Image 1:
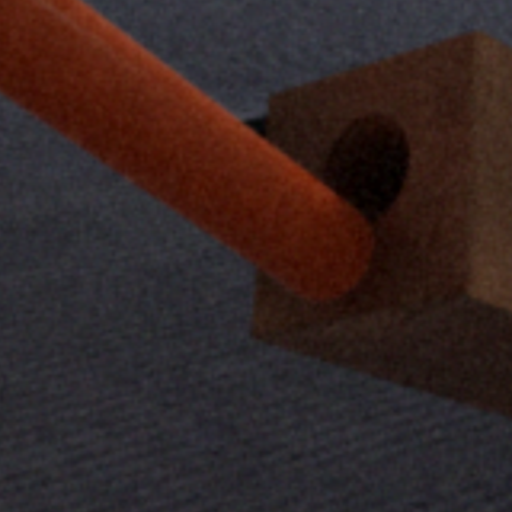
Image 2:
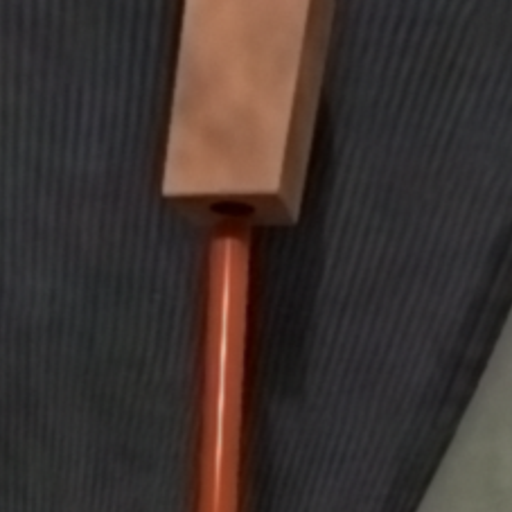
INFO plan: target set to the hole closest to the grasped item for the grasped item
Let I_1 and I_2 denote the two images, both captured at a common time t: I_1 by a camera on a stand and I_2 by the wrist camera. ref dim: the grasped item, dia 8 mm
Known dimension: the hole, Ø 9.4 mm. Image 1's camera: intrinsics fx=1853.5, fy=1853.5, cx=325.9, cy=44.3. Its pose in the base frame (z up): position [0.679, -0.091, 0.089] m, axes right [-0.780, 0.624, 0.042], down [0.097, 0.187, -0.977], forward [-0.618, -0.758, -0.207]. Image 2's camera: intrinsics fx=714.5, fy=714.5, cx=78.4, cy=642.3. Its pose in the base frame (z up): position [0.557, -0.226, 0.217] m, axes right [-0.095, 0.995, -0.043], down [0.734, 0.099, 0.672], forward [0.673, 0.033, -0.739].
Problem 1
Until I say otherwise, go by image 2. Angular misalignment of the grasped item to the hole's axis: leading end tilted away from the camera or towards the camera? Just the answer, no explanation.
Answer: away
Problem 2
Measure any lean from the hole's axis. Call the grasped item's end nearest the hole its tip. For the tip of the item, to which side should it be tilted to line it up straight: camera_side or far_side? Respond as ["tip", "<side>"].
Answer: ["tip", "camera_side"]
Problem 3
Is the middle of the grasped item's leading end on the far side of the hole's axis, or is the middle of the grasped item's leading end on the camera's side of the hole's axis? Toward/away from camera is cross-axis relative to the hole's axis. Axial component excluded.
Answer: far side
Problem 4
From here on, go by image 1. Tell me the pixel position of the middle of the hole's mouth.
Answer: (364,169)
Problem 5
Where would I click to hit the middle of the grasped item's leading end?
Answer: (331,255)
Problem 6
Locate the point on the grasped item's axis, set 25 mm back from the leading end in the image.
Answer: (129,109)
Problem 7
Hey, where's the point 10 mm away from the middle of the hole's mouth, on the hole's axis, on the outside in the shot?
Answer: (275,132)
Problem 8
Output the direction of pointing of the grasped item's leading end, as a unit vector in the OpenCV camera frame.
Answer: [0.56, 0.48, 0.68]
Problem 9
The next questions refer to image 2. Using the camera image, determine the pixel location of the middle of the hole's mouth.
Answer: (232,208)
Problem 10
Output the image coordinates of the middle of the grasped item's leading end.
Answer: (230,225)
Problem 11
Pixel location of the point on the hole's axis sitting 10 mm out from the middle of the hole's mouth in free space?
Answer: (224,263)
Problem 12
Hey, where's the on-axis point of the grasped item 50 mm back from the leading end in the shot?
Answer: (219,464)
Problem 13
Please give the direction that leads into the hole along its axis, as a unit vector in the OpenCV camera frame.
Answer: [0.10, -0.95, -0.30]
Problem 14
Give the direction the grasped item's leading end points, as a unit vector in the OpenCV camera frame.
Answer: [0.03, -0.99, -0.12]
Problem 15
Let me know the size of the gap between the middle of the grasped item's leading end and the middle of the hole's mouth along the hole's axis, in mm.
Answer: 1 mm
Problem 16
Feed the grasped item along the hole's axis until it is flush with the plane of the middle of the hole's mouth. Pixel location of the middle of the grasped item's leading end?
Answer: (231,218)
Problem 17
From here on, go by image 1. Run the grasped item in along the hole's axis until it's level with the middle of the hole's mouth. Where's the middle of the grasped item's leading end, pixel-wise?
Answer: (343,259)
